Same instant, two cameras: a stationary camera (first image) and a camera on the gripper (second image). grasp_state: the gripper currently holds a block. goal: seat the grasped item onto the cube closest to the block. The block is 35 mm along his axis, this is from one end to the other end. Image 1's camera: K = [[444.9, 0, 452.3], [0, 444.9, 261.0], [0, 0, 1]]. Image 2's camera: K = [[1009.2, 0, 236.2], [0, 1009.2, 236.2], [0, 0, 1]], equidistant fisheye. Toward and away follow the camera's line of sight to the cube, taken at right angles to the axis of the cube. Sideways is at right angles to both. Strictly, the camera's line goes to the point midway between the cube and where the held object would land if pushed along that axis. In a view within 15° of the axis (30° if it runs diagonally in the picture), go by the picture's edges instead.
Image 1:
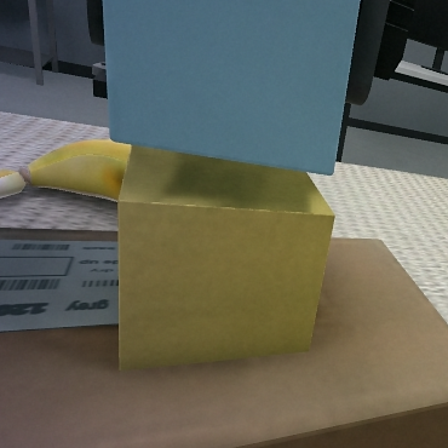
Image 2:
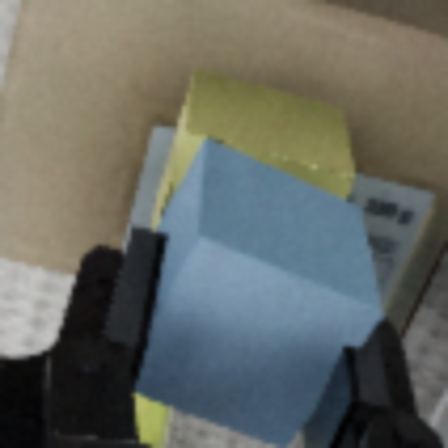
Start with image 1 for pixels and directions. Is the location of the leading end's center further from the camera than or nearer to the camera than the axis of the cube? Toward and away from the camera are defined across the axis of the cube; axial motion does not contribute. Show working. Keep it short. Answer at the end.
Image 1: leading end at [239, 137], cube at [230, 174]
Image 2: leading end at [244, 240], cube at [245, 228]
Let g be the gap along the axis, d the offset away from image 1's camera, and s the offset to the right in image 1
s ≈ 1.2 mm
In image 1 it looks 7.4 mm out along the axis: 0.94 g + 0.33 d = 7.4
In image 2 it looks 2.3 mm out along the axis: 0.5 g + 0.79 d - 0.35 s = 2.3
Solving: g = 8.6 mm, d = -2.0 mm
=> nearer
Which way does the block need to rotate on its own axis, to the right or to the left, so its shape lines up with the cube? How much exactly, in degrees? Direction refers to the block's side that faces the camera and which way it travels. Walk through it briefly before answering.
Across its leading end, its midline runs from [138, 120] to [326, 153]
Matched to the cube, that would run from [135, 123] to [323, 149]
So it's rolled about 10° to the left
=> 10 deg right
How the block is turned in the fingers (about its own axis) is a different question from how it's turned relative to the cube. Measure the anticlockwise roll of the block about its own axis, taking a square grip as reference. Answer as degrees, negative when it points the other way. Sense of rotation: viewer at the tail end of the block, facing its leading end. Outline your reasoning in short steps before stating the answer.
Across its leading end, its midline runs from [138, 120] to [326, 153]
Square in the fingers, that would run from [135, 124] to [323, 149]
So it's rolled about 11° clockwise
=> -11
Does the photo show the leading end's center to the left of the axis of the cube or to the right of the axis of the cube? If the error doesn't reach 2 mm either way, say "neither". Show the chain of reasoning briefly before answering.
Leading end at [239, 137], cube at [230, 174]
Gap along the axis ≈ 8.5 mm
Pushed straight on, it lands at [236, 178]
Its miss has a component of 6.3 px to the right
Scale that way ≈ 5.43 px/mm
Offset = 6.3 / 5.43 = 1.2 mm
=> neither
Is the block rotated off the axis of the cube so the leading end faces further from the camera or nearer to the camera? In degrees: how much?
1 deg nearer
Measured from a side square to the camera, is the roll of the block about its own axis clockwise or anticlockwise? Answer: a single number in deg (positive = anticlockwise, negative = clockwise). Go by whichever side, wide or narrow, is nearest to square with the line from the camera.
-3
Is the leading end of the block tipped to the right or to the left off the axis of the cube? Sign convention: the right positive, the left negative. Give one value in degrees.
+1
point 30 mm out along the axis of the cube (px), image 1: [241, 16]
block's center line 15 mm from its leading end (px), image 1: [244, 57]
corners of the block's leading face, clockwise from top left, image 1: [108, 142], [159, 104], [320, 135], [333, 177]
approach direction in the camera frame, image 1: [-0.27, 0.87, 0.41]
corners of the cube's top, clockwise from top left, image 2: [184, 129], [356, 176], [300, 317], [140, 277]
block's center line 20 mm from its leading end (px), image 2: [245, 299]
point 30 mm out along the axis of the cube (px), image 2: [246, 312]
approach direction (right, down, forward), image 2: [0.00, -0.50, 0.86]
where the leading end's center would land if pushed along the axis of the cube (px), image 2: [244, 218]
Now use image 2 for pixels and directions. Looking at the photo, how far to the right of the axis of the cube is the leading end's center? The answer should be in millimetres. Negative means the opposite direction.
-0.3
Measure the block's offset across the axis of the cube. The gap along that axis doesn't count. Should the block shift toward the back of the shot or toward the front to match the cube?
Toward the back
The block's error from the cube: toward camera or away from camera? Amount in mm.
Toward camera, 2.2 mm.
